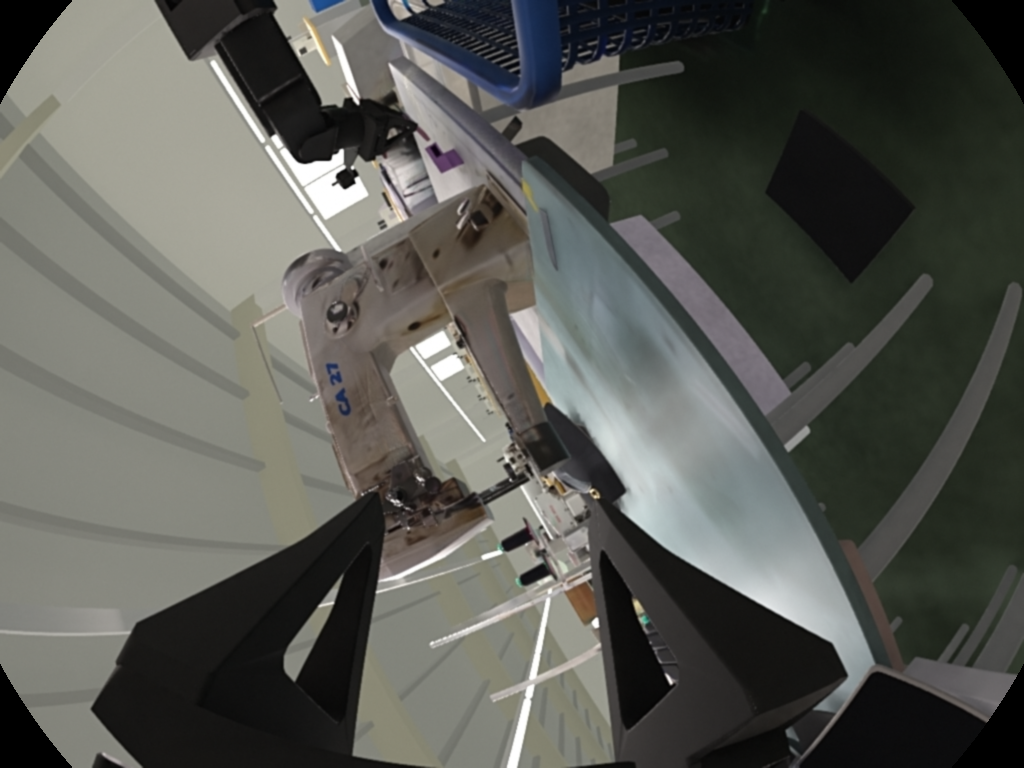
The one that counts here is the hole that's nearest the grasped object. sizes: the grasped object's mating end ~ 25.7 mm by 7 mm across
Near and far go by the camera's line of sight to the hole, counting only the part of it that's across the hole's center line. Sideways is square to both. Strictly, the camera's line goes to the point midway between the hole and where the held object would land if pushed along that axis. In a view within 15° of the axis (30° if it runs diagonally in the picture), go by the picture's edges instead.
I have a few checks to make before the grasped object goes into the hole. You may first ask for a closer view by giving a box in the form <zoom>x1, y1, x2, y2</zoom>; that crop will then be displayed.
<zoom>370, 90, 470, 190</zoom>
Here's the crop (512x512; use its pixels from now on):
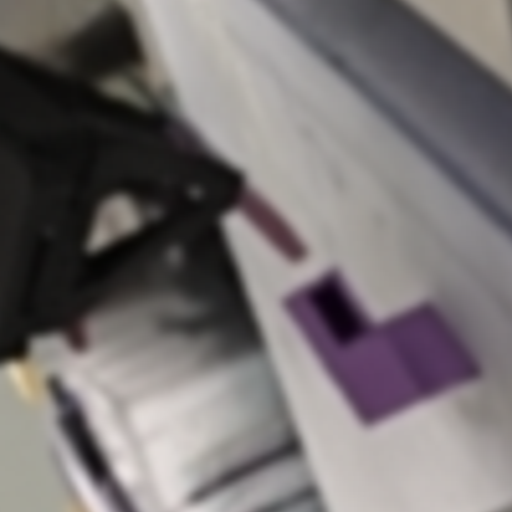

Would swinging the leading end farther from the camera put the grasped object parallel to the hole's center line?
No
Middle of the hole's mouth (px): (336, 311)
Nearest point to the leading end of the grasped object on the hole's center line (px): (297, 251)
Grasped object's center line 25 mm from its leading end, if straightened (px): (265, 202)

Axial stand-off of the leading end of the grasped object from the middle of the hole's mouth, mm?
Hard to tell from this far: roughly 0 to 65 mm. A closer look would settle it.
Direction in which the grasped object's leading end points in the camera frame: [0.30, 0.00, 0.95]

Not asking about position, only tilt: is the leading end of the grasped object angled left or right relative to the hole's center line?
Right

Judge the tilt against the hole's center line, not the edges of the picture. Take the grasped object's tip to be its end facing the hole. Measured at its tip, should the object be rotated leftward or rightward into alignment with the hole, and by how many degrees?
Leftward, 7°

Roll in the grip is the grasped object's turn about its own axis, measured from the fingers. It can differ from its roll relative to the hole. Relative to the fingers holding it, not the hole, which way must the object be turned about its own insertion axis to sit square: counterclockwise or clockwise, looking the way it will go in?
Counterclockwise

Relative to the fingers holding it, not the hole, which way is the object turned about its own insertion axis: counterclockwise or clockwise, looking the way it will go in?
Clockwise

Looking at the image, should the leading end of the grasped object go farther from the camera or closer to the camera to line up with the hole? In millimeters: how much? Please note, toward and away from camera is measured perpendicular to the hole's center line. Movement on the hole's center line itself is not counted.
Unclear from this view: somewhere between 5.0 mm closer and 7.0 mm farther. I'd look again from closer, or from another side.
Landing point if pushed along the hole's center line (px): (334, 308)
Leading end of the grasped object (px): (294, 248)

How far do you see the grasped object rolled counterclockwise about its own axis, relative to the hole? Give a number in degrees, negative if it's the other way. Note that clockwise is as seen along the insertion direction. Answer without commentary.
2
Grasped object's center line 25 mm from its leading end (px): (257, 210)
